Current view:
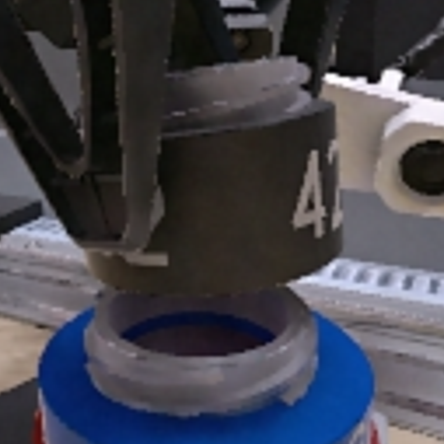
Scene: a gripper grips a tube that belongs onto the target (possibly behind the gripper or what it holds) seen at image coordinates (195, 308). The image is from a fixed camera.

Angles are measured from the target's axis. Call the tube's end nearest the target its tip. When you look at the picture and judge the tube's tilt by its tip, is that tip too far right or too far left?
The tip is too far right.

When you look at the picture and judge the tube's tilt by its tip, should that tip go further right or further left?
The tip should go further left.

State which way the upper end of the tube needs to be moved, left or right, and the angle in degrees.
Right, 4.7 degrees

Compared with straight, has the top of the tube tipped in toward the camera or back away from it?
It has tipped 2.1 degrees back away from the camera.

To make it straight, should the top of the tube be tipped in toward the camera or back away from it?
It should be tipped 2.1 degrees in toward the camera.

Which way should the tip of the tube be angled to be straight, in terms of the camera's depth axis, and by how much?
Away from the camera, 2.1°

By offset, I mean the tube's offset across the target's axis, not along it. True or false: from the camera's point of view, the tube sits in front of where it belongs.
False

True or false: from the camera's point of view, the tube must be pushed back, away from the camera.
False

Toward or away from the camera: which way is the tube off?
Away from the camera

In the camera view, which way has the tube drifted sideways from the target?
To the right

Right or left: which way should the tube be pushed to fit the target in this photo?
It should be pushed to the left.

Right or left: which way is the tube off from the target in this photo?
It's off to the right.
